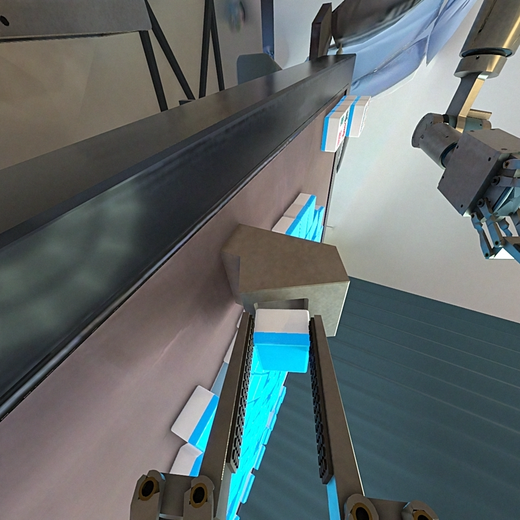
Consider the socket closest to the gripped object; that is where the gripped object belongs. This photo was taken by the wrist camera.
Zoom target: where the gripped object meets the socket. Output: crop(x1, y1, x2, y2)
crop(230, 280, 340, 390)
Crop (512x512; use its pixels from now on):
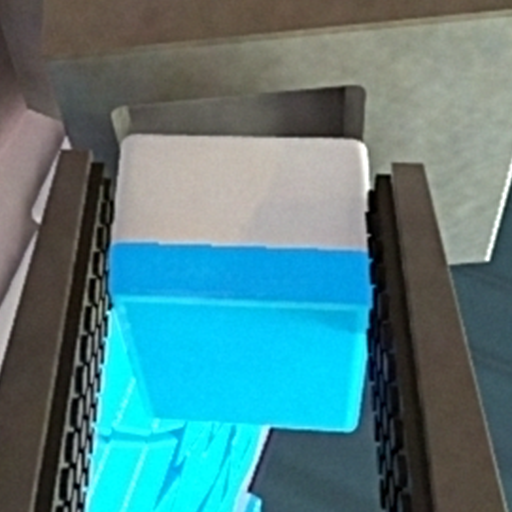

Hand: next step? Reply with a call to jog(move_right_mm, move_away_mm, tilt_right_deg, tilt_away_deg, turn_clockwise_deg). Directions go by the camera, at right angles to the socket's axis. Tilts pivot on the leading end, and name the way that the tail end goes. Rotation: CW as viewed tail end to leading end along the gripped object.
jog(0.4, -5.7, 7, 1, -1)
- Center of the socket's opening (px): (245, 184)
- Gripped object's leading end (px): (246, 217)
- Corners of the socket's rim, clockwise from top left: (109, 107), (366, 83), (356, 247), (149, 265)
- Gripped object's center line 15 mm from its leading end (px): (245, 305)
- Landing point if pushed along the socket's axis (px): (245, 201)
